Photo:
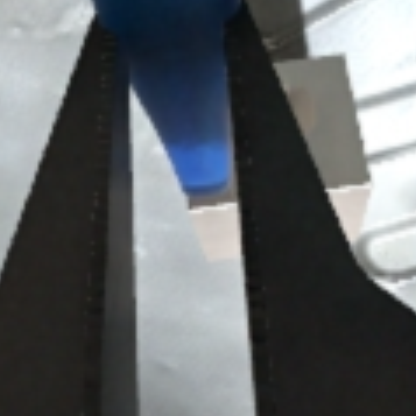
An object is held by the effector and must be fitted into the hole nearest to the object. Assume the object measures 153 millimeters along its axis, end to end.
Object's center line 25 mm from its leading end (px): [198, 146]
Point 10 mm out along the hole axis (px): [277, 94]
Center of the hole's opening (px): [278, 113]
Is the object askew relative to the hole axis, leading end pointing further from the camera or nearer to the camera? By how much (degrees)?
6 degrees further
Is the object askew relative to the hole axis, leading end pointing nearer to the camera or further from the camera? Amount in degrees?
6 degrees further
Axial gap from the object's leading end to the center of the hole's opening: 17.2 mm
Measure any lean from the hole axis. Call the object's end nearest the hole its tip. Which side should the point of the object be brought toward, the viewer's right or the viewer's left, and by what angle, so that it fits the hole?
The viewer's right, 2°
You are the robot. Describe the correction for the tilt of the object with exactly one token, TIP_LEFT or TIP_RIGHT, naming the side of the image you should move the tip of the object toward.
TIP_RIGHT
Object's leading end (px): [206, 181]
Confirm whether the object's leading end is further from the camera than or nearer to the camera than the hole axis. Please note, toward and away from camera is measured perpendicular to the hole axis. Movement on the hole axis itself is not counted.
Nearer
